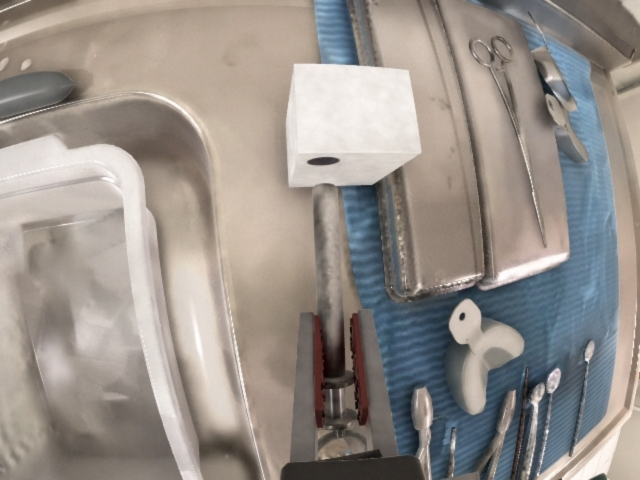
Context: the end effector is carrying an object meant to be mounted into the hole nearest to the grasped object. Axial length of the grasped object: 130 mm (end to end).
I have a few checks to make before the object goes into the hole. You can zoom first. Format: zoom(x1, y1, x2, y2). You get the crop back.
zoom(260, 80, 430, 250)
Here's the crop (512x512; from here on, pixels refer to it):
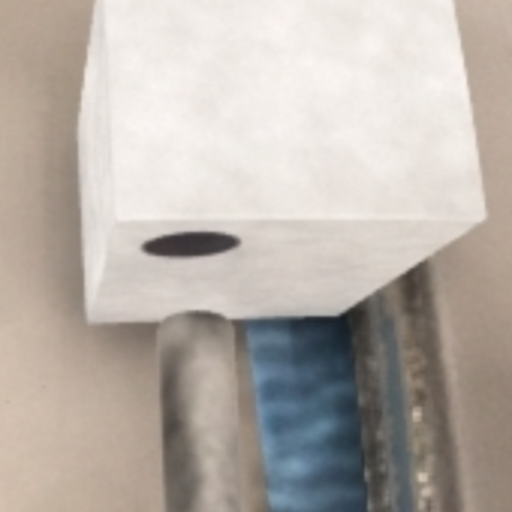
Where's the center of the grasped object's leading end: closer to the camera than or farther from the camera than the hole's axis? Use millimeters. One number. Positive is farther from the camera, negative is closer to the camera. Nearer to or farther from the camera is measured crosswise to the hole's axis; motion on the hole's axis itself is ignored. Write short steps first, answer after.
Leading end at (194, 317), hole at (190, 245)
Gap along the axis ≈ 7.6 mm
Pushed straight in, it lands at (190, 261)
Its miss has a component of 16.1 px farther from the camera
Scale that way ≈ 1.96 px/mm
Offset = 16.1 / 1.96 = 8.2 mm
Final answer: 8.2
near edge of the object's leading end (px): (193, 306)
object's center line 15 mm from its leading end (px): (201, 428)
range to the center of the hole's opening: 12.4 cm
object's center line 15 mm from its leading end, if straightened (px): (202, 429)
